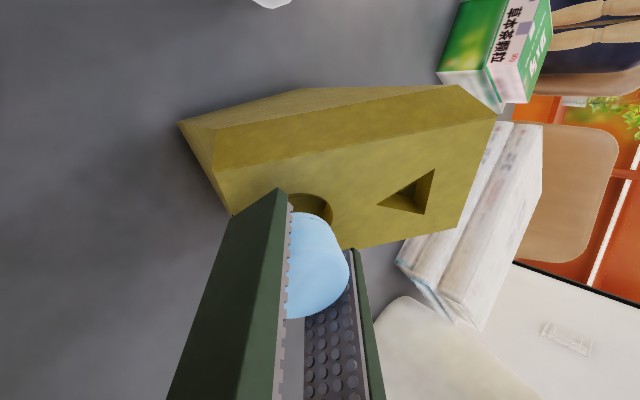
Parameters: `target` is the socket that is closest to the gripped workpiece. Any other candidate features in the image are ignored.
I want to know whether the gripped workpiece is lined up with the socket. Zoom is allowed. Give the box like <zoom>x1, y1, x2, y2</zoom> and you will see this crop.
<zoom>210, 110, 410, 310</zoom>
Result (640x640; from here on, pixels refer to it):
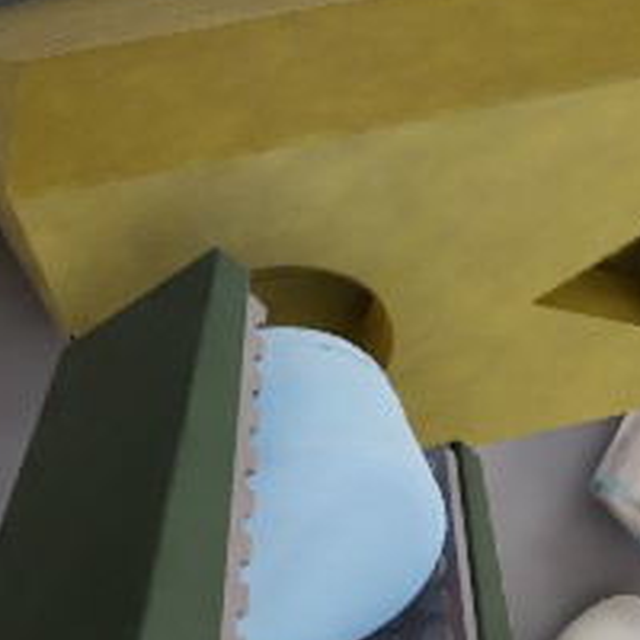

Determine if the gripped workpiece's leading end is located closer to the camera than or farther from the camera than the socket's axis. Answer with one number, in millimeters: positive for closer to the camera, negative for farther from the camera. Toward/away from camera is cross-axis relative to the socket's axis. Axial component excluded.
5.3

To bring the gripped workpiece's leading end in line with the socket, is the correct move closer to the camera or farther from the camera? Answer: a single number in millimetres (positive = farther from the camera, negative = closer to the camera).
5.3

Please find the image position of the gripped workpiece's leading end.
(262, 441)

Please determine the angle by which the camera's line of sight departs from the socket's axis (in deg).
48.1 degrees

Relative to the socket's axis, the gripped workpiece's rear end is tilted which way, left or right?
right

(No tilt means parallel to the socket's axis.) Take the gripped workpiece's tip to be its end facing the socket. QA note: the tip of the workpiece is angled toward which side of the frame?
Left

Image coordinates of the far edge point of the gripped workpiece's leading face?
(282, 535)

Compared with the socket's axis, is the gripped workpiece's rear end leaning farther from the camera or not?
no

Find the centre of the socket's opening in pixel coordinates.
(273, 358)

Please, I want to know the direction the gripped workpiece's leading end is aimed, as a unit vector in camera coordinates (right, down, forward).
[-0.27, -0.52, 0.81]

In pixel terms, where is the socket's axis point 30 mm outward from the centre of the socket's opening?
(312, 562)

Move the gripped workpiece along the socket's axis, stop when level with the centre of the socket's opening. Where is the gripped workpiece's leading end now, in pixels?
(245, 334)
